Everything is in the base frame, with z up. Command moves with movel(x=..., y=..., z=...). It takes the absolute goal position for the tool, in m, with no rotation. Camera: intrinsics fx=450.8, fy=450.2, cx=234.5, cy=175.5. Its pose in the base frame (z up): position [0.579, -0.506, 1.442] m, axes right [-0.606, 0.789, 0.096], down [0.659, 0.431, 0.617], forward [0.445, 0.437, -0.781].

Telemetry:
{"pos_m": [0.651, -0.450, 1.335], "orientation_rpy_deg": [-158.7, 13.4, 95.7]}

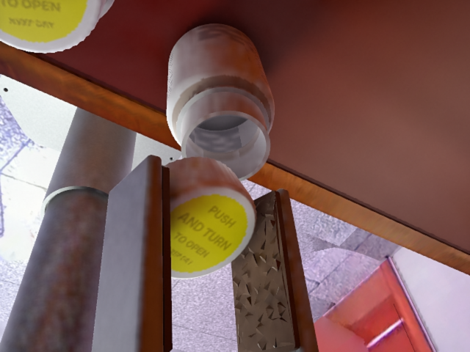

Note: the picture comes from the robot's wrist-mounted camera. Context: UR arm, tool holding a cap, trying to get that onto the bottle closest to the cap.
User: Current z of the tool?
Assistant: 1.335

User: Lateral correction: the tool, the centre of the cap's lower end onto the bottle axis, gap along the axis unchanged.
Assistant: movel(x=0.635, y=-0.444, z=1.335)

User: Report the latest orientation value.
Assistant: [-158.7, 13.4, 95.7]
